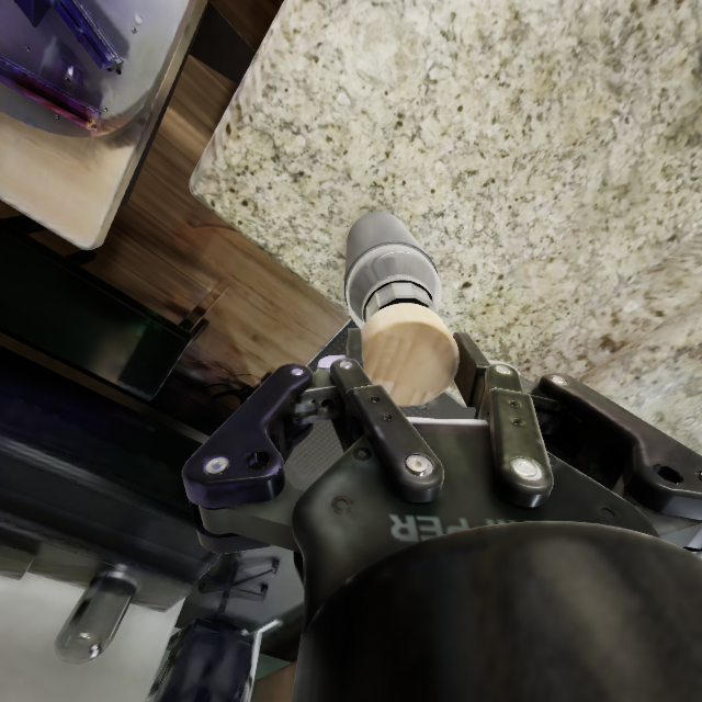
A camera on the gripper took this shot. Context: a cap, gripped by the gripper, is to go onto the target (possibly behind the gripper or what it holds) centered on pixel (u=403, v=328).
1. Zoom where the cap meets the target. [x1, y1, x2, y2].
[310, 220, 480, 390]
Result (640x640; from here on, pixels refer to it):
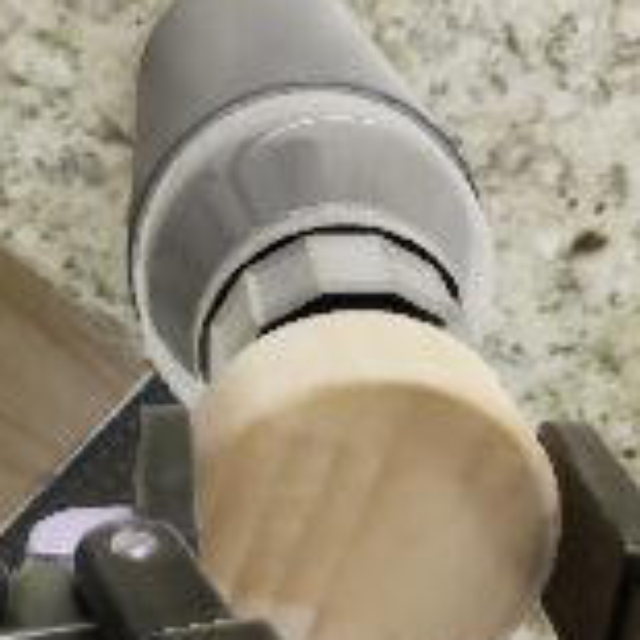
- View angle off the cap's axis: 27 deg
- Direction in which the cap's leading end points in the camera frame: [0.01, -0.45, 0.89]
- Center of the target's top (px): (350, 407)
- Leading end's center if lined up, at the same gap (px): (364, 454)
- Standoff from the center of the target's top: 15.1 mm
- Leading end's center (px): (346, 471)
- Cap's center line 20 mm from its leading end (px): (367, 538)
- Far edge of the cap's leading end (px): (387, 608)
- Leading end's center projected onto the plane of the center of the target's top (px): (333, 424)

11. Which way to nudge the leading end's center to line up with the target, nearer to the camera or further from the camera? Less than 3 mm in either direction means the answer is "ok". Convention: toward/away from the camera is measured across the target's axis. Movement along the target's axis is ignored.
ok

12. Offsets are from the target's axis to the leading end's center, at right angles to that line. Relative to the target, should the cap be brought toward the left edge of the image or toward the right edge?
It should be brought toward the right edge.

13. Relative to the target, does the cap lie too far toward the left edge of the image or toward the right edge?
It lies too far toward the left edge.
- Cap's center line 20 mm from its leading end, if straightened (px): (367, 546)

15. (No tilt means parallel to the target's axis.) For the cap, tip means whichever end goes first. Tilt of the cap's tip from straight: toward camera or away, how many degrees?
Away, 3°

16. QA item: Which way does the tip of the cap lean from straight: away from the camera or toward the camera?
The tip leans 3° away from the camera.
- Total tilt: 4 deg
